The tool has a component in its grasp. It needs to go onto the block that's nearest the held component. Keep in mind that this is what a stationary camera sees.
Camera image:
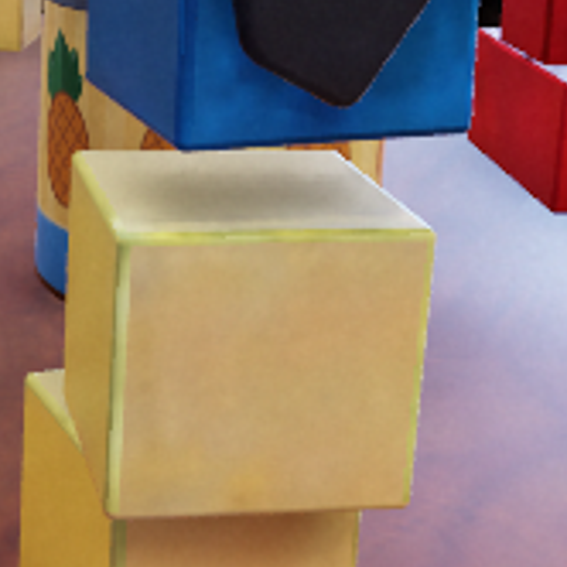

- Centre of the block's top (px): (238, 186)
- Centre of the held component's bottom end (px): (267, 107)
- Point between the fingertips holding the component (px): (229, 46)
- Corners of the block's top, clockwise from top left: (63, 149), (335, 146), (442, 230), (120, 236)
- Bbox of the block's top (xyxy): [63, 146, 442, 236]
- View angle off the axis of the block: 73°
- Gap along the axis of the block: 8.7 mm
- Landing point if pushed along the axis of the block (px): (261, 191)
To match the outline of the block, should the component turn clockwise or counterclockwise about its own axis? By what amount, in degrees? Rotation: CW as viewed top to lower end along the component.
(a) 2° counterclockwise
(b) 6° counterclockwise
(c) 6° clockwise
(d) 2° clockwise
c
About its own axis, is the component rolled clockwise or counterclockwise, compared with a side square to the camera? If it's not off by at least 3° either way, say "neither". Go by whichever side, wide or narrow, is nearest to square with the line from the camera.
Counterclockwise
